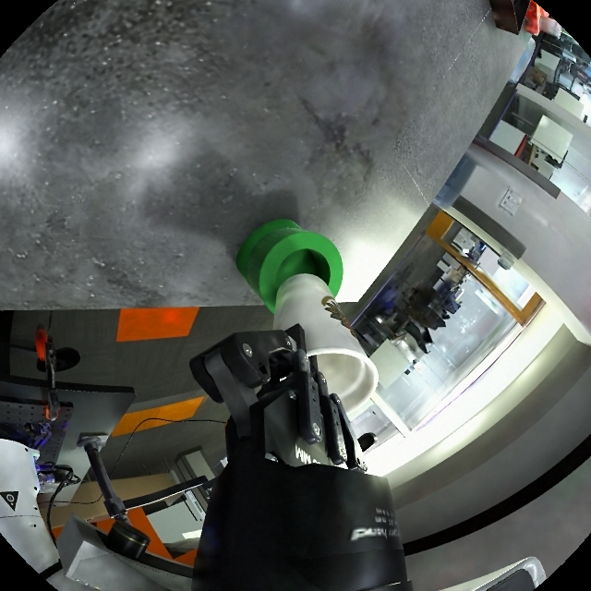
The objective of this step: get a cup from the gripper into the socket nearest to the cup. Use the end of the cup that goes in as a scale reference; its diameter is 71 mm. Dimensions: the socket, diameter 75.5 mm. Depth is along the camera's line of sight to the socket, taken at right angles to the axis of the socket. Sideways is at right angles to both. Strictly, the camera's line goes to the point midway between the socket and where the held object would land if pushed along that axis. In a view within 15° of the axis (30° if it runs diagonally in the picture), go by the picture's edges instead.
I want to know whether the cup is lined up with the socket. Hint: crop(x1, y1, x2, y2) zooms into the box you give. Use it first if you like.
crop(230, 210, 420, 400)
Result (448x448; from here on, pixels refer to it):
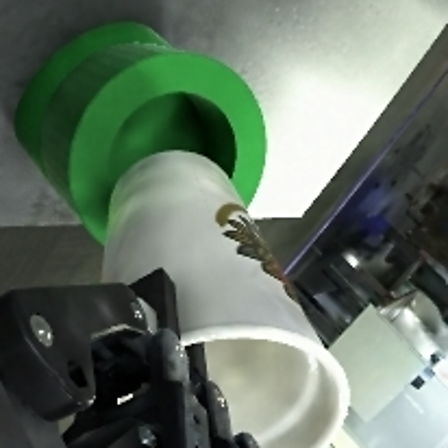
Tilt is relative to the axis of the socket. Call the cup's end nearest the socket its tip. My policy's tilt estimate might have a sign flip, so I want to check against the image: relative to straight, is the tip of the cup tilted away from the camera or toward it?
The tip is tilted away from the camera.
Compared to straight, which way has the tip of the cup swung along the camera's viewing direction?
Away from the camera
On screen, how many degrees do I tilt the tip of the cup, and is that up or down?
19°, down
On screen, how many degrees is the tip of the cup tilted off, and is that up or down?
19°, up
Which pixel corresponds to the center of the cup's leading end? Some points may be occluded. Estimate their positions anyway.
x=172, y=205
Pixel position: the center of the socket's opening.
x=175, y=162
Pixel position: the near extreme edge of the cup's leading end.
x=125, y=170
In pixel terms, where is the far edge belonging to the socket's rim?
x=222, y=196
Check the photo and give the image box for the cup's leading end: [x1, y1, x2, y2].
[110, 149, 233, 256]
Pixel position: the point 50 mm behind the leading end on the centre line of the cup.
x=184, y=261
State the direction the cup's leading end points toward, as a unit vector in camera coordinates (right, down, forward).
[-0.08, -0.50, 0.86]
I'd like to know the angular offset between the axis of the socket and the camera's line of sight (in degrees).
30 degrees
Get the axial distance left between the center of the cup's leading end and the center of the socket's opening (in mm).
12 mm
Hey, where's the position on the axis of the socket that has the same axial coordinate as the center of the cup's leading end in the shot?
x=185, y=168
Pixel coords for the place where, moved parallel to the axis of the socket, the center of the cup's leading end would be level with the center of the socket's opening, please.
x=163, y=198
